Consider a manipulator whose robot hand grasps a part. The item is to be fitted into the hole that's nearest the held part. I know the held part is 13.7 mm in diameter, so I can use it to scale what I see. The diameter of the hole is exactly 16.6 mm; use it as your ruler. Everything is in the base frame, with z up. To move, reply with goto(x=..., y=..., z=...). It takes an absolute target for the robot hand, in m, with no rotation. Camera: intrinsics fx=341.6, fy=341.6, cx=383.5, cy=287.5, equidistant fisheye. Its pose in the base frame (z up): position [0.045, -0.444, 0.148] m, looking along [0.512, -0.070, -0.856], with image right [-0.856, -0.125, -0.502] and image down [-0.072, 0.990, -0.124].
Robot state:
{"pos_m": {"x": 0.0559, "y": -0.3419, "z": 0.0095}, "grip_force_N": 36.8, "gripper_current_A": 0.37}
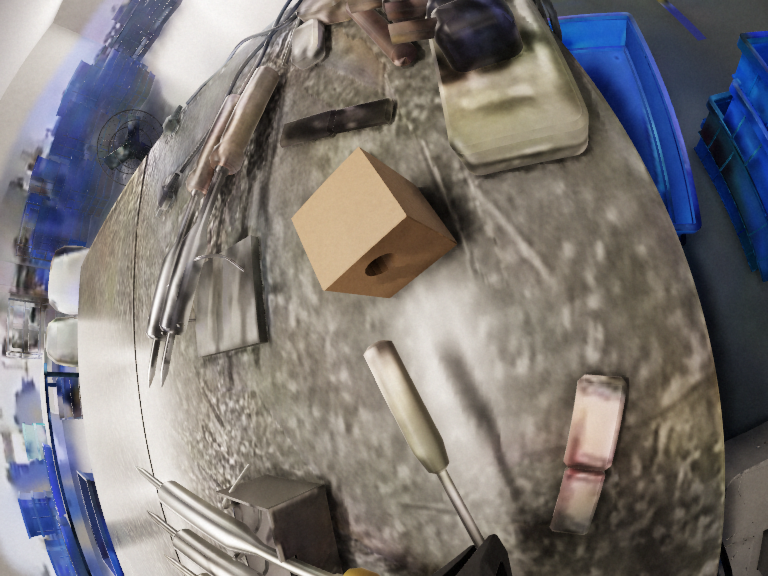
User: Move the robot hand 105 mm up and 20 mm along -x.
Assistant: goto(x=0.0359, y=-0.3419, z=0.1145)
